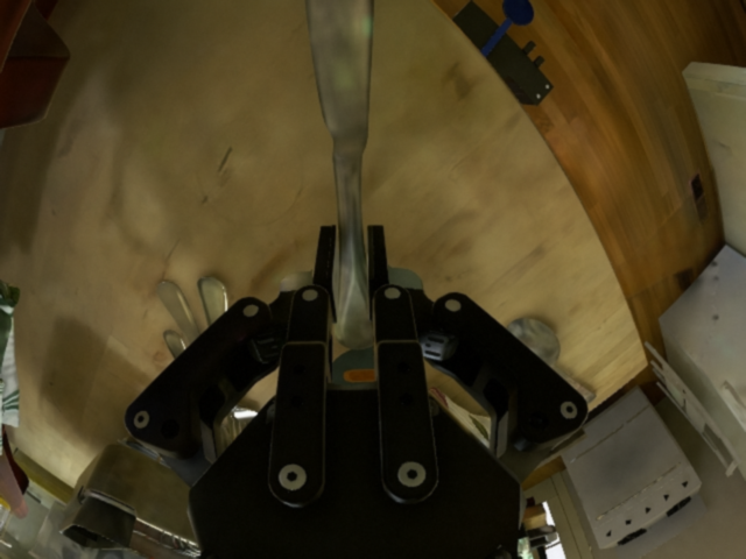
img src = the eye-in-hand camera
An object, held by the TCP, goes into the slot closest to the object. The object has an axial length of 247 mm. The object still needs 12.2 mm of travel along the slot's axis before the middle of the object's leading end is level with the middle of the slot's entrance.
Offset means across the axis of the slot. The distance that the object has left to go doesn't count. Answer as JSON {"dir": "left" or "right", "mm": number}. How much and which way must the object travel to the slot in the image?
{"dir": "right", "mm": 7.8}

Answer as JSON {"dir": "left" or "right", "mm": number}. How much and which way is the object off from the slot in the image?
{"dir": "left", "mm": 7.8}

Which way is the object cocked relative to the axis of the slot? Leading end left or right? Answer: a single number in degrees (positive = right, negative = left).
+0.5

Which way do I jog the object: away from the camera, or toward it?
toward

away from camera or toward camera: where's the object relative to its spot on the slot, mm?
away from camera, 10.9 mm

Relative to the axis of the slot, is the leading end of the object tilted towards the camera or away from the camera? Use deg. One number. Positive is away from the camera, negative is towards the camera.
+11.8

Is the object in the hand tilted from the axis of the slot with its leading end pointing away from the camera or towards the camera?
away

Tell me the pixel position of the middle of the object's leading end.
(358, 348)

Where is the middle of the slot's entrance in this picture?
(373, 375)

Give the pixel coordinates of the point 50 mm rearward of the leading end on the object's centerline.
(354, 286)

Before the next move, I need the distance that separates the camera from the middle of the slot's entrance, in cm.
20.2 cm

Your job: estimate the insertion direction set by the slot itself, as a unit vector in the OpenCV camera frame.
[0.01, 0.87, 0.50]

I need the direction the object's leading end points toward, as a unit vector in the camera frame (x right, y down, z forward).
[0.01, 0.75, 0.67]

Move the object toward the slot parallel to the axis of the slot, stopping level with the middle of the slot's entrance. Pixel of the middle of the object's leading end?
(359, 362)

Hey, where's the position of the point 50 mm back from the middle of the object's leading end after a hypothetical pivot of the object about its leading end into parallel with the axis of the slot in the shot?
(355, 273)
